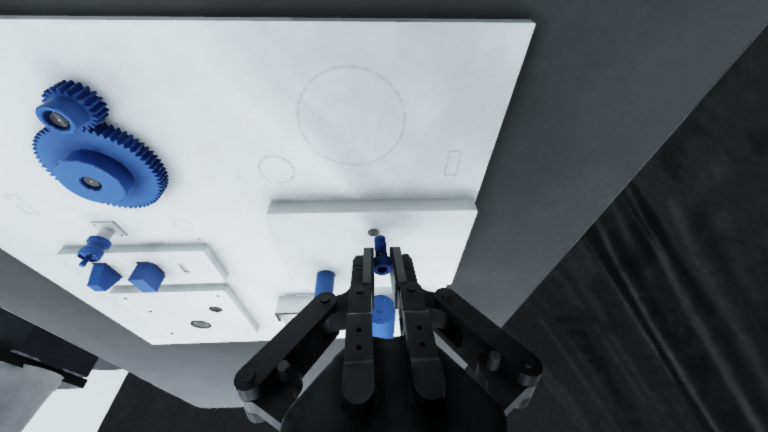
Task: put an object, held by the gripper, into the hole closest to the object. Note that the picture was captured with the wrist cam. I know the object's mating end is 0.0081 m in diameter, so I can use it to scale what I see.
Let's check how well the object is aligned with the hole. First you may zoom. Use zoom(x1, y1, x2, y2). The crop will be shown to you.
zoom(340, 190, 440, 290)
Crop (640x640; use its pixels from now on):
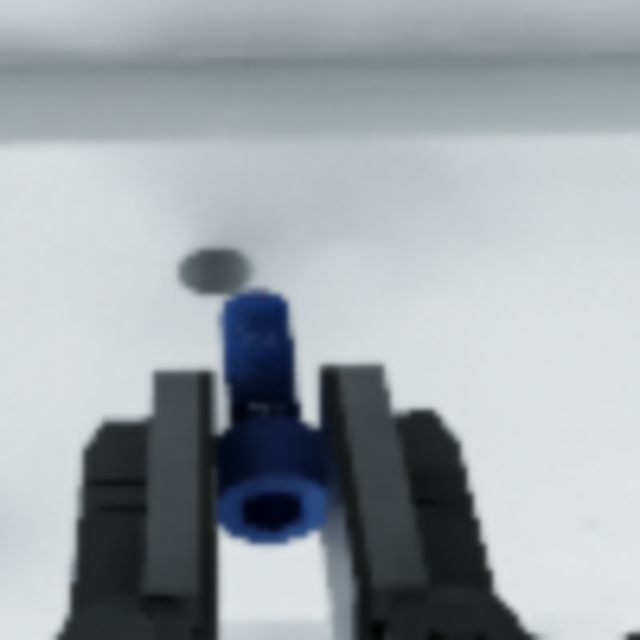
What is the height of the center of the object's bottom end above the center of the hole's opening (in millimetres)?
7.5
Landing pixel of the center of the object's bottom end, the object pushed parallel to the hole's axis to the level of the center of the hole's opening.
(252,259)
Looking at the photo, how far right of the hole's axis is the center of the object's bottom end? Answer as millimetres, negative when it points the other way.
4.4
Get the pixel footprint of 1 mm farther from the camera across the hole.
5.4
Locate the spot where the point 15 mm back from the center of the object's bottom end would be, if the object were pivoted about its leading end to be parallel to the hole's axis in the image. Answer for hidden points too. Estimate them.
(258,417)
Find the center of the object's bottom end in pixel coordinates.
(254,310)
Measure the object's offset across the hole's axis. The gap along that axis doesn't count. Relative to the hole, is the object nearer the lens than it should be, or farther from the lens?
Nearer
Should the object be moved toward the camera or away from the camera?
away from the camera
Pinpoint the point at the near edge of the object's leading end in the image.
(253,286)
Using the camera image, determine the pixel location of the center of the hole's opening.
(215,273)
